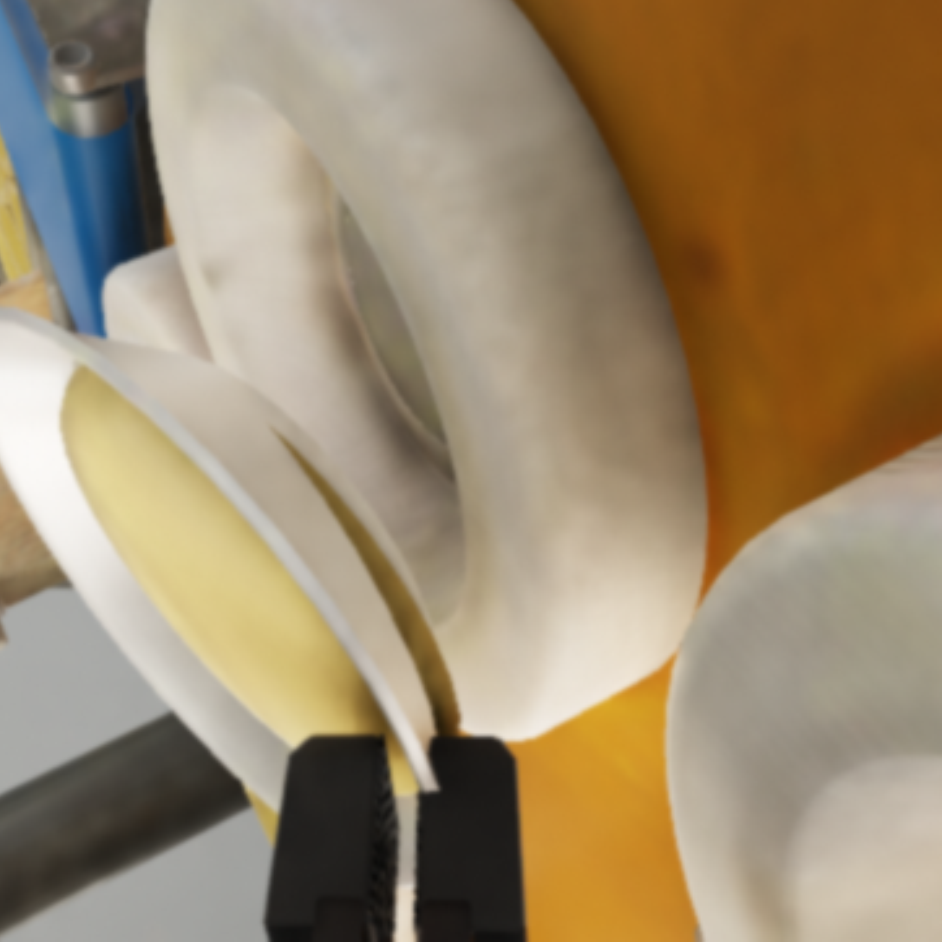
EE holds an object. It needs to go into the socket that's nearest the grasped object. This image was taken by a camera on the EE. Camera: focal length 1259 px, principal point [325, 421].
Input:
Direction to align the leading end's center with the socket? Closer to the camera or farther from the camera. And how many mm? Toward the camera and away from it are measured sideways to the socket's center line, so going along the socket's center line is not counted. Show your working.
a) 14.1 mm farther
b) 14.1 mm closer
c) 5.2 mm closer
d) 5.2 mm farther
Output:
Leading end at [282, 529], socket at [315, 367]
Gap along the axis ≈ 15.1 mm
Pushed straight in, it lands at [400, 478]
Its miss has a component of 36.1 px closer to the camera
Scale that way ≈ 2.56 px/mm
Offset = 36.1 / 2.56 = 14.1 mm
=> a
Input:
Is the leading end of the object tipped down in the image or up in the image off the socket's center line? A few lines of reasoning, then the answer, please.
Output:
Leading end at [282, 529]
10 mm back along its center line: [215, 585]
If it were straight, that would be at [200, 565]
The difference has a component of 23.0 px down in the image
At about 9.23 px/mm, that's 23.0 / 9.23 = 2.5 mm
Its back end leans asin(2.5 / 10) = 14° that way, so its leading end points up in the image
=> up
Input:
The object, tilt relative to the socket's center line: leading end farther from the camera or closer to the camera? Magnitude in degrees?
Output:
9° farther
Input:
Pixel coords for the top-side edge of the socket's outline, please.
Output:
[207, 109]
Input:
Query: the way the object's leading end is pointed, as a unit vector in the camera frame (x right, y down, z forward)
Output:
[0.71, -0.56, 0.41]
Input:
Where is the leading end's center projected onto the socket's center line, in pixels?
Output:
[205, 411]
